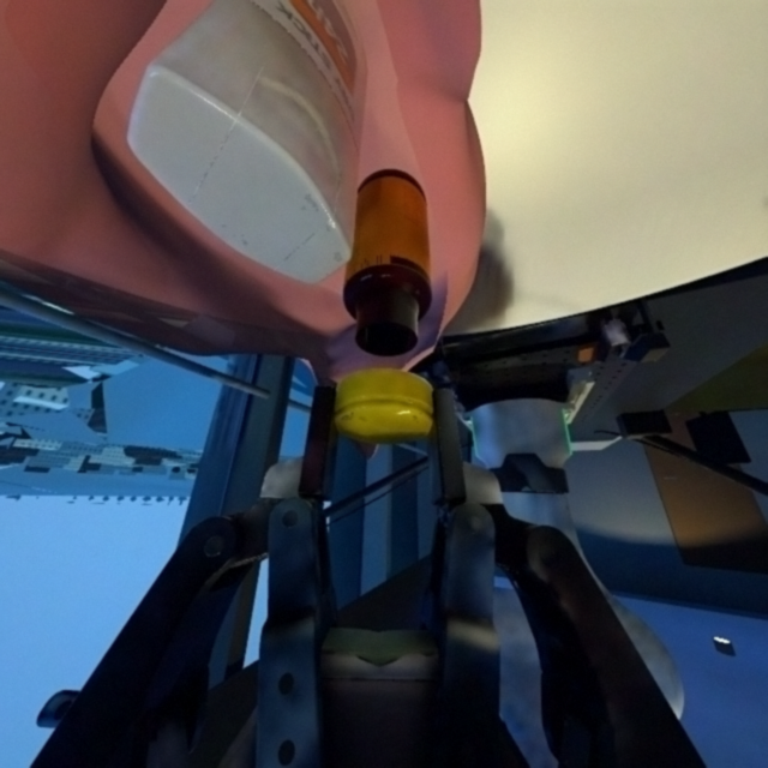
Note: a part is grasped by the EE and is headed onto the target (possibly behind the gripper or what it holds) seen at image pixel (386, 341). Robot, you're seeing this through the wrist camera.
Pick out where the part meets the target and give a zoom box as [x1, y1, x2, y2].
[250, 260, 470, 480]
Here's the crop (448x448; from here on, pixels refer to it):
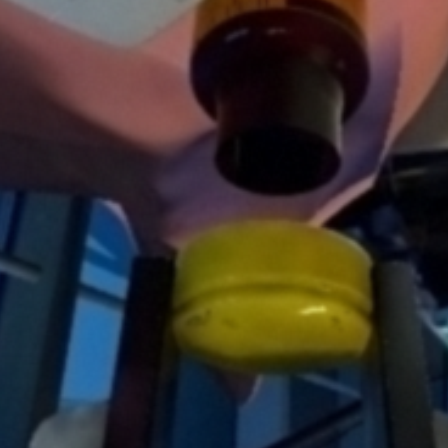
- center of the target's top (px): (277, 164)
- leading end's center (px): (274, 275)
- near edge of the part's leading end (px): (275, 220)
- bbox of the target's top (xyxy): [214, 125, 341, 196]
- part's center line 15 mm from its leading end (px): (271, 345)
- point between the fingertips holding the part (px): (273, 277)
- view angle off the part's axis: 61.9°
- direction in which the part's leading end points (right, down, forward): [0.03, -0.86, 0.51]
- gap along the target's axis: 34.2 mm
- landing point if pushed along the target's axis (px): (277, 136)
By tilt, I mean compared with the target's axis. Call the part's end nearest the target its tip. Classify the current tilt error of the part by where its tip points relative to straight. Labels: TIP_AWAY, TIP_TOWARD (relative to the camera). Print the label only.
TIP_AWAY
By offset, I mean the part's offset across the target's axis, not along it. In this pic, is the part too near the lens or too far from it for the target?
Too near
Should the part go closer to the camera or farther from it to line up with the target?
Farther
